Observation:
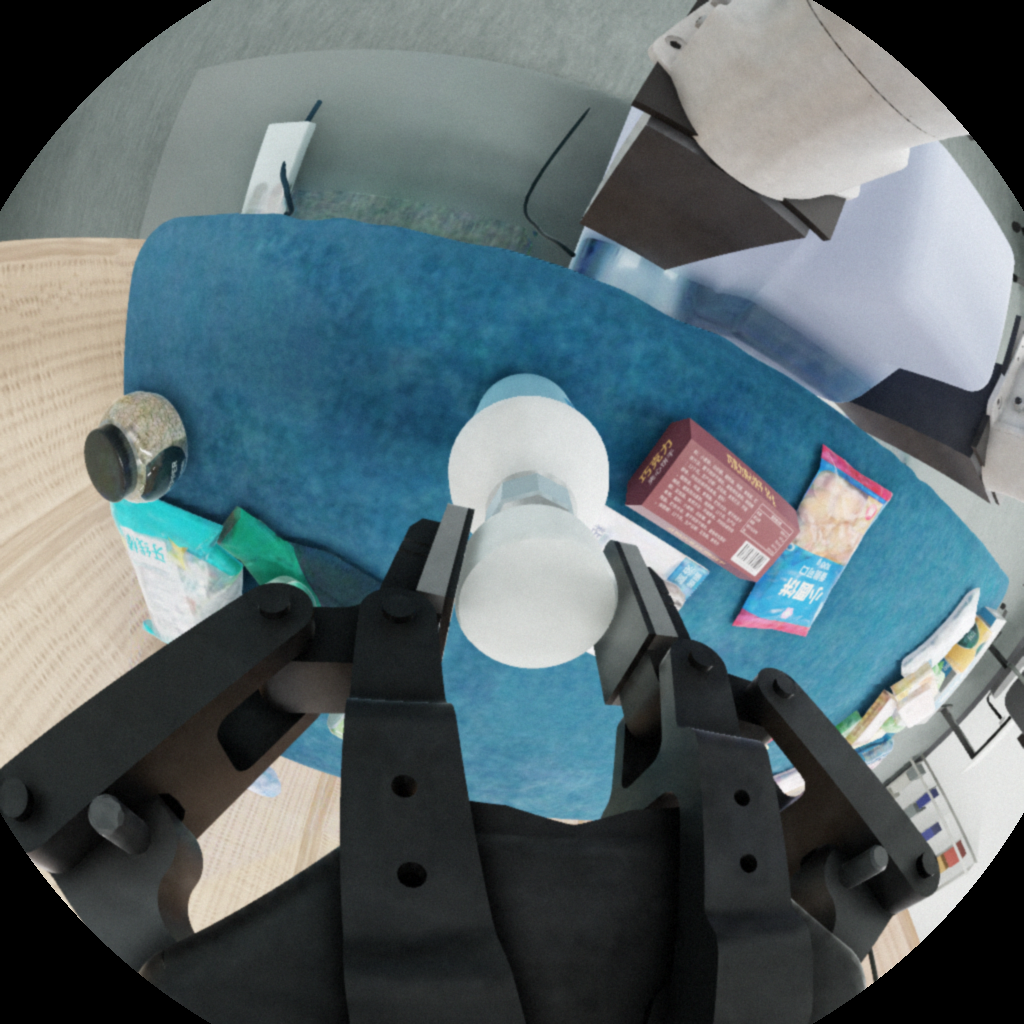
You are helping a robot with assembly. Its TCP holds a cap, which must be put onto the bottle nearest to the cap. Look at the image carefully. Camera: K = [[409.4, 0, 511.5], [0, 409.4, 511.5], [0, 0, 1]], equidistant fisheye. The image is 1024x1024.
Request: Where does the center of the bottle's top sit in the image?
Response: (532, 534)

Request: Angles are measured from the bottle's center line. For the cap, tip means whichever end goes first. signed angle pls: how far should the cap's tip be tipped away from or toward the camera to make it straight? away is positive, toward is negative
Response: -6°

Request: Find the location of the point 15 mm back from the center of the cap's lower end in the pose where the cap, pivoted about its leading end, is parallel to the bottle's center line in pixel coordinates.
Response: (533, 610)

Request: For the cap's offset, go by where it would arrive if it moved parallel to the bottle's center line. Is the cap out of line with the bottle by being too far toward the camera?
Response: Yes

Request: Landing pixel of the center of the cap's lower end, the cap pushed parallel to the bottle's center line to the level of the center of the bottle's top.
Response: (530, 522)

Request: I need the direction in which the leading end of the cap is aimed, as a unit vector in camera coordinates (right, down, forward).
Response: [-0.03, -0.35, 0.93]

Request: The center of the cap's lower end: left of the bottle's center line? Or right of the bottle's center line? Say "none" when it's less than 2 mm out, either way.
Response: none

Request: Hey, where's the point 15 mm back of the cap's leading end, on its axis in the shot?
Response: (537, 604)
